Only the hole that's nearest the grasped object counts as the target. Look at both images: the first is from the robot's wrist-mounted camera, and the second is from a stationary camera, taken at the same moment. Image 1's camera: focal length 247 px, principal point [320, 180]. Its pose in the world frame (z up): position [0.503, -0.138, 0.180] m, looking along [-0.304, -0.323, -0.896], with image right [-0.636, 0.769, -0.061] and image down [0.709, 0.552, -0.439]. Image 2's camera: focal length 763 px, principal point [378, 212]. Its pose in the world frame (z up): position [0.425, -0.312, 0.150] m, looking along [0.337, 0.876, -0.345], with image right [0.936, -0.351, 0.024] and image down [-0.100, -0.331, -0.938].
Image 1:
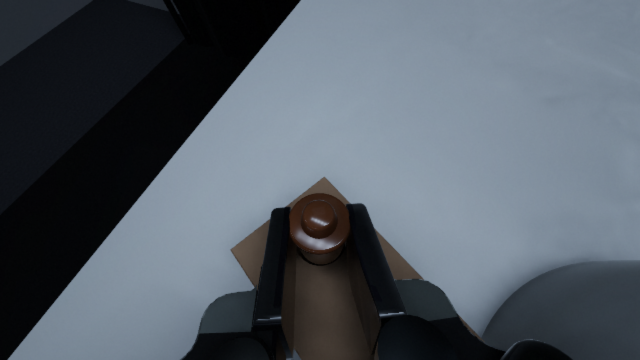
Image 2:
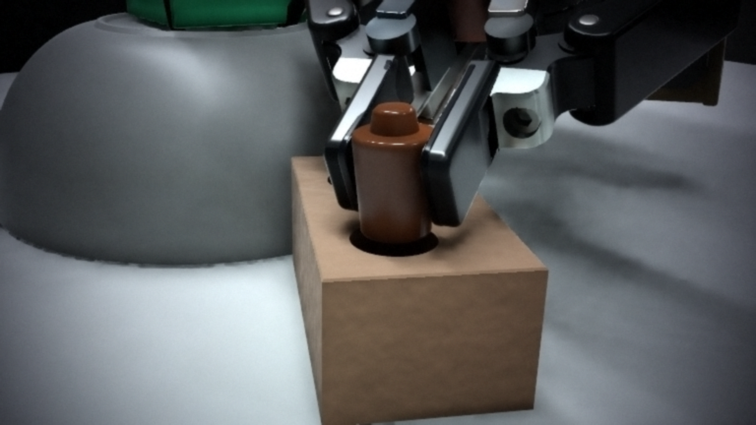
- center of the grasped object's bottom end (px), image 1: [321, 242]
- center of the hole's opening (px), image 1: [320, 238]
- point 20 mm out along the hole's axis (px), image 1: [316, 224]
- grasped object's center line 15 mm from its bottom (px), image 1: [320, 230]
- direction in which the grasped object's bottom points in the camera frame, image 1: [0.03, 0.49, 0.87]
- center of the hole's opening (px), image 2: [394, 239]
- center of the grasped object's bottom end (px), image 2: [396, 229]
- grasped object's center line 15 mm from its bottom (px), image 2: [395, 169]
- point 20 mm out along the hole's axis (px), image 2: [396, 157]
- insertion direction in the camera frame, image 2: [-0.02, 0.94, 0.35]
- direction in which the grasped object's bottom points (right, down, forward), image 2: [0.03, 0.93, 0.37]
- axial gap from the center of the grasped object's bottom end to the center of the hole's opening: 2 mm
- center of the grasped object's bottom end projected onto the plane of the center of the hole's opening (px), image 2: [395, 236]
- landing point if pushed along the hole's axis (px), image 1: [321, 242]
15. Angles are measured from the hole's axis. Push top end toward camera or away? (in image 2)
away
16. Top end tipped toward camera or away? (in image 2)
toward
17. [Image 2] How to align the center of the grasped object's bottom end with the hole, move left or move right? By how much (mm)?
0 mm
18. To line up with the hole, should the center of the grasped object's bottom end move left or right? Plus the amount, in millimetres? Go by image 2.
0 mm
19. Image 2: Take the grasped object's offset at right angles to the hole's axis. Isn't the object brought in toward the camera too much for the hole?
No
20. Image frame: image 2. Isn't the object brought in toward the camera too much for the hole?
No
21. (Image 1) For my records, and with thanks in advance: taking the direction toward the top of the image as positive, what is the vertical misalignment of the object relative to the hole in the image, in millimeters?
-2 mm
